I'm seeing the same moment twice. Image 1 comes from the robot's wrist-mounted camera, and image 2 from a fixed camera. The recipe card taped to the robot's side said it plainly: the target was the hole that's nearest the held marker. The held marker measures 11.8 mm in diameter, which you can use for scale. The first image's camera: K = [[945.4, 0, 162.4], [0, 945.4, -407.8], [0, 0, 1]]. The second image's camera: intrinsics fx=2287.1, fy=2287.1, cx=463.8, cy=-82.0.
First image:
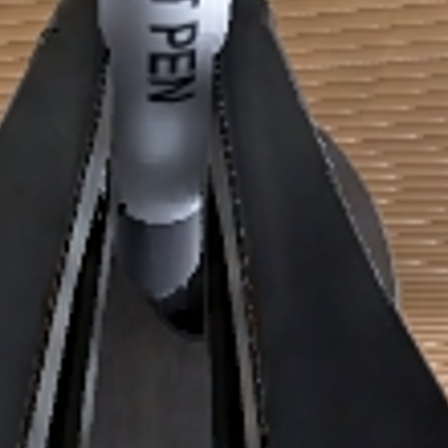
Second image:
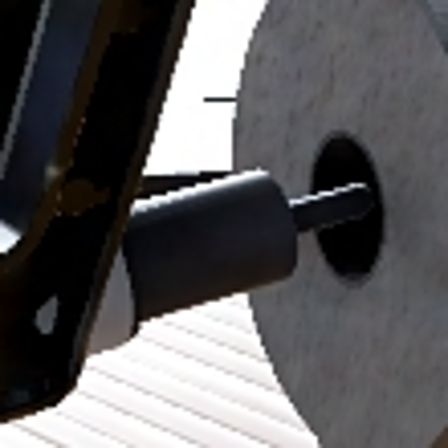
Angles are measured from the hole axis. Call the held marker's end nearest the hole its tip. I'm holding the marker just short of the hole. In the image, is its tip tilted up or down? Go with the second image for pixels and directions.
Up
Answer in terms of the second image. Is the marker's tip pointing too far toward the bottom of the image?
No
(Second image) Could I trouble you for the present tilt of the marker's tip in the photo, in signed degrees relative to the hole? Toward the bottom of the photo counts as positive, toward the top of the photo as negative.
-8°
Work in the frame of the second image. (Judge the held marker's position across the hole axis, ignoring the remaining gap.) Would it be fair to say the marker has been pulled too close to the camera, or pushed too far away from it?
pulled
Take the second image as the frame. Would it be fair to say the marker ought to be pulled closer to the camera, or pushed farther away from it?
pushed
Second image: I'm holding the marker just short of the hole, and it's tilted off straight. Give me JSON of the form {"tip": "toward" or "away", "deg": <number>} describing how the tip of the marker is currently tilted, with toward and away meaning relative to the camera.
{"tip": "toward", "deg": 3}
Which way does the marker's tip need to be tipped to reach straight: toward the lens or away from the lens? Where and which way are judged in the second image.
Away from the lens, by 3°.
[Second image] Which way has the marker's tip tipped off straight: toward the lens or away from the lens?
Toward the lens, by 3°.
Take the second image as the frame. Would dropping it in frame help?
Yes
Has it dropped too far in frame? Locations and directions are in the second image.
No
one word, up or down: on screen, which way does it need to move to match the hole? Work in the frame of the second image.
down
